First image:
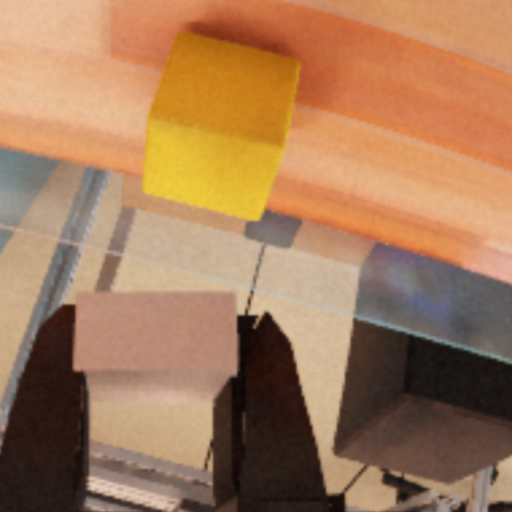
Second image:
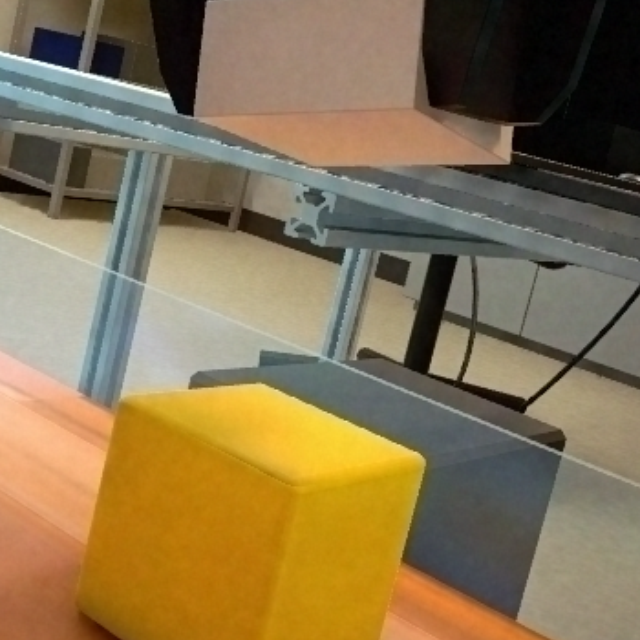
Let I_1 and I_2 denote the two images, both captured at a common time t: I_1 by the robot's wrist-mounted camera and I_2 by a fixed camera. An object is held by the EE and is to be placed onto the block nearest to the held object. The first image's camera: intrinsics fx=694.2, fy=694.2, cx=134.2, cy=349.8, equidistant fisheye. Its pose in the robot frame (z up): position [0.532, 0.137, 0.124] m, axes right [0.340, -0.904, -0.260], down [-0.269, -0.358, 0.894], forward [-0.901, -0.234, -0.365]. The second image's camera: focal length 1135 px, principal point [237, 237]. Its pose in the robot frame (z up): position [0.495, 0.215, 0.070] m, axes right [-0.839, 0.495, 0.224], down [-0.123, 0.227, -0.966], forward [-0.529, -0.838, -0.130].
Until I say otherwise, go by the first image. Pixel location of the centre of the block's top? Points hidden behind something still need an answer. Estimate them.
[207, 173]
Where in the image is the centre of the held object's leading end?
[159, 316]
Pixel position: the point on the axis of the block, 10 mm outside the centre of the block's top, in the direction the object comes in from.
[197, 208]
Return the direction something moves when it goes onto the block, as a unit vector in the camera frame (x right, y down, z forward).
[0.26, -0.89, 0.36]
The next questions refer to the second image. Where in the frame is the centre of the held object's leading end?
[355, 141]
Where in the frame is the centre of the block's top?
[275, 425]
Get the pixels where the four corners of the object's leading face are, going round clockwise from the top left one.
[191, 117], [413, 109], [510, 164], [312, 166]
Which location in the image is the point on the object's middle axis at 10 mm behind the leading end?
[363, 62]
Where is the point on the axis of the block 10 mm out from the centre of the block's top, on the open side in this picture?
[293, 350]
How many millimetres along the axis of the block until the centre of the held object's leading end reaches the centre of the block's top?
37 mm
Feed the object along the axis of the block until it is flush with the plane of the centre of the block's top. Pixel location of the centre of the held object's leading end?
[285, 430]
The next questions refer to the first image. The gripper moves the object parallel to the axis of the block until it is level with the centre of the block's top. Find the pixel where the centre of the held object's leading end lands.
[199, 171]
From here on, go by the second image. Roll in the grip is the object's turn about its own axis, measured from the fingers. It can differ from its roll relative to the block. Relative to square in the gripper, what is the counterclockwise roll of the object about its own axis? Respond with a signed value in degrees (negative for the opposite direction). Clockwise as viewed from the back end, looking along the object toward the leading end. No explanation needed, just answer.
6
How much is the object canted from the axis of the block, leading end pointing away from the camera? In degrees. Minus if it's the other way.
-13
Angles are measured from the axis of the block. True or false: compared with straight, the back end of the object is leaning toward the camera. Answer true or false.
false
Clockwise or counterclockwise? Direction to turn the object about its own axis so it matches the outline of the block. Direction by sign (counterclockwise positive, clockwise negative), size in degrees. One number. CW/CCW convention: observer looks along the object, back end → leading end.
-5
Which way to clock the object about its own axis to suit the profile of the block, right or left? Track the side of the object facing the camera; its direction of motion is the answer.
Left
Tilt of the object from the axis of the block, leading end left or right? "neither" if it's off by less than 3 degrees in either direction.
Right
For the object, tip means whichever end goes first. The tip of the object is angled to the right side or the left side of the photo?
It is angled to the right side.
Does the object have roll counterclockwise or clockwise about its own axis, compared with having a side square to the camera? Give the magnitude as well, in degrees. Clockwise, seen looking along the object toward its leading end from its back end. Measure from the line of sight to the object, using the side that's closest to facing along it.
Clockwise, 29 degrees
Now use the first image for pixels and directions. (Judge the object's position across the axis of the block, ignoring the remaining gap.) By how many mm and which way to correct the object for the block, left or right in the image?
2 mm right
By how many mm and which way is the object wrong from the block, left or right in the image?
2 mm left
